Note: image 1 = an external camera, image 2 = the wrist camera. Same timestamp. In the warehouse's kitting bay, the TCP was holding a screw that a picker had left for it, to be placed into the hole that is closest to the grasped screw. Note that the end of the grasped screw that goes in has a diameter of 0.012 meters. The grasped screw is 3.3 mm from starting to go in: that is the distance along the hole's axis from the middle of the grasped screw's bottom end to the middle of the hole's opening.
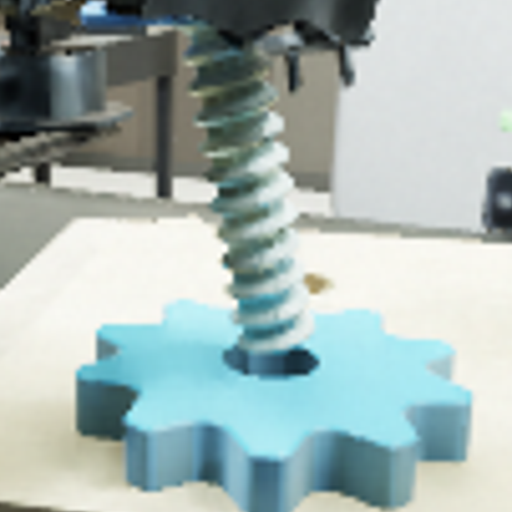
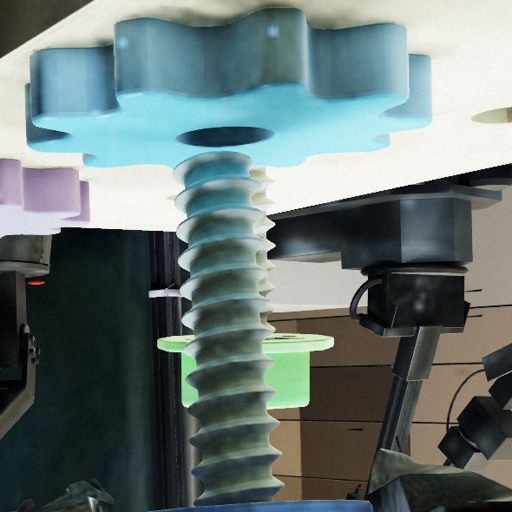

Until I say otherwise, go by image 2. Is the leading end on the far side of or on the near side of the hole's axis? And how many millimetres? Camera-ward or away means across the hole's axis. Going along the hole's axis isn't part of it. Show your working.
Image 2: leading end at (211, 162), hole at (224, 137)
Image 1: leading end at (276, 341), hole at (270, 358)
Let g be the gap along the axis, d the offset away from image 2's camera, and s the offset to the right in image 2
s ≈ -1.8 mm
In image 2 it looks 3.2 mm out along the axis: 0.98 g + 0.2 d = 3.2
In image 1 it looks 0.7 mm across the axis (right is positive): 0.85 d - 0.53 s = 0.7
Solving: g = 3.3 mm, d = -0.3 mm
So: near side, 0.3 mm
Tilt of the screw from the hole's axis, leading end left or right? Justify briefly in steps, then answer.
Leading end at (211, 162)
30 mm back along its center line: (227, 381)
If it were straight, that would be at (219, 385)
The difference has a component of 8.1 px right
At about 7.55 px/mm, that's 8.1 / 7.55 = 1.1 mm
Its rear end leans asin(1.1 / 30) = 2° that way, so its leading end points left
So: left
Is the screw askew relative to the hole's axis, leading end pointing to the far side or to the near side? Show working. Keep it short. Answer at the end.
If it were straight, the screw would be seen about 80° from end-on
It's seen about 68° from end-on
Its rear end leans 80 - 68 = 12° to the near side, so its leading end points to the far side
So: far side
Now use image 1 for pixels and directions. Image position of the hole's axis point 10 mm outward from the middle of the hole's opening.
(272, 289)
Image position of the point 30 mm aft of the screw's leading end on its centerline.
(240, 129)
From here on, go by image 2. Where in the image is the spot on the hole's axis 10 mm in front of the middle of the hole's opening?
(227, 212)
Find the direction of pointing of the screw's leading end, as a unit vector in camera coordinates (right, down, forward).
[-0.06, -0.99, 0.16]
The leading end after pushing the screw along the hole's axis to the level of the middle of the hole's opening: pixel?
(211, 137)
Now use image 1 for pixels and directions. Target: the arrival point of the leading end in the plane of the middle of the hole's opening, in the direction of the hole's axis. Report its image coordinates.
(275, 363)
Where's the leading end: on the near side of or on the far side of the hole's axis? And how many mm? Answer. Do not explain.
near side, 1.7 mm
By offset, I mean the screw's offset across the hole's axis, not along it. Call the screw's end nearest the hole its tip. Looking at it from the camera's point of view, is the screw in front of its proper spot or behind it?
front
